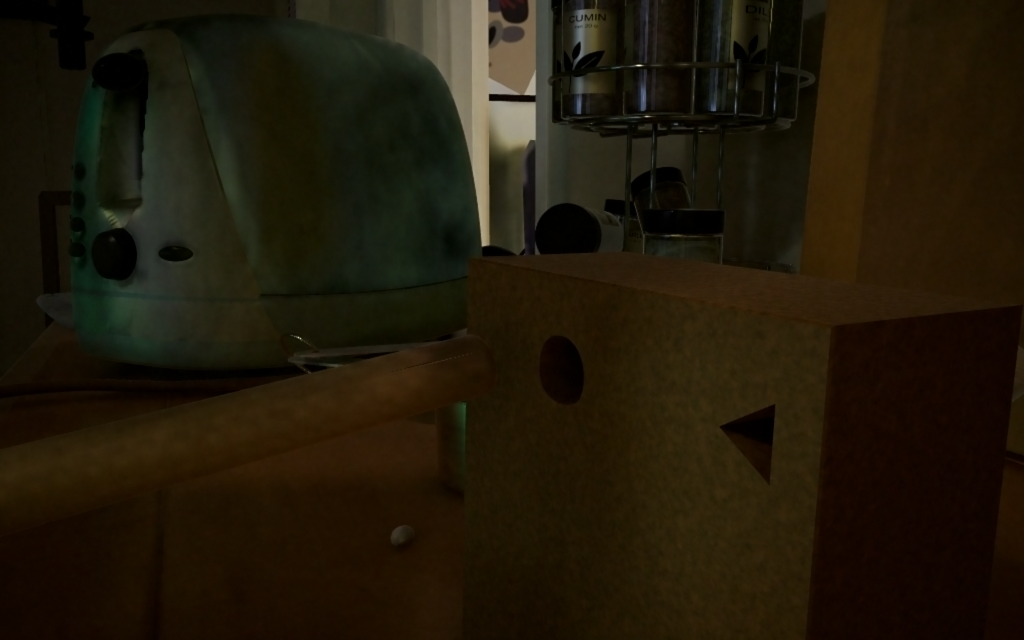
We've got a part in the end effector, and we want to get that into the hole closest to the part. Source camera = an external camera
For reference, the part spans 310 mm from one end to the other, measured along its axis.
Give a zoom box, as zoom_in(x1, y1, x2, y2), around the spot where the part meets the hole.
zoom_in(260, 160, 590, 490)
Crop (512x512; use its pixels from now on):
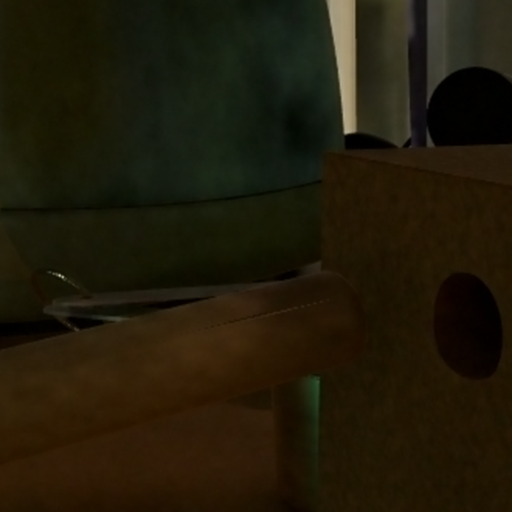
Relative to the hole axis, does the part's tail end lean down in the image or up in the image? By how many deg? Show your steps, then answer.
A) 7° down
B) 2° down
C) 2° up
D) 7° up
Leading end at x=353, y=315
30 mm back along its center line: x=91, y=383
If it were straight, that would be at x=88, y=343
The difference has a component of 39.5 px down in the image
At about 10.23 px/mm, that's 39.5 / 10.23 = 3.9 mm
Its tail end leans asin(3.9 / 30) = 7° that way, so its leading end points up in the image
=> A
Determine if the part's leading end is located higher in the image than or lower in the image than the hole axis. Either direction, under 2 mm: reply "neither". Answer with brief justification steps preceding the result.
Leading end at x=353, y=315, hole at x=466, y=328
Gap along the axis ≈ 15.0 mm
Pushed straight in, it lands at x=465, y=302
Its miss has a component of 25.8 px up in the image
Scale that way ≈ 8.72 px/mm
Offset = 25.8 / 8.72 = 3.0 mm
=> higher
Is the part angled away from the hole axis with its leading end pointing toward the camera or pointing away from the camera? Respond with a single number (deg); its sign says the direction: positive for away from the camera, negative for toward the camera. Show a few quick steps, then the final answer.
If it were straight, the part would be seen about 60° from end-on
It's seen about 62° from end-on
Its tail end leans 62 - 60 = 2° away from the camera, so its leading end points toward the camera
=> -2
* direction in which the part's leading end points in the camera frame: [0.84, -0.20, 0.50]
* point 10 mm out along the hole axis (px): x=393, y=337
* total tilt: 8°
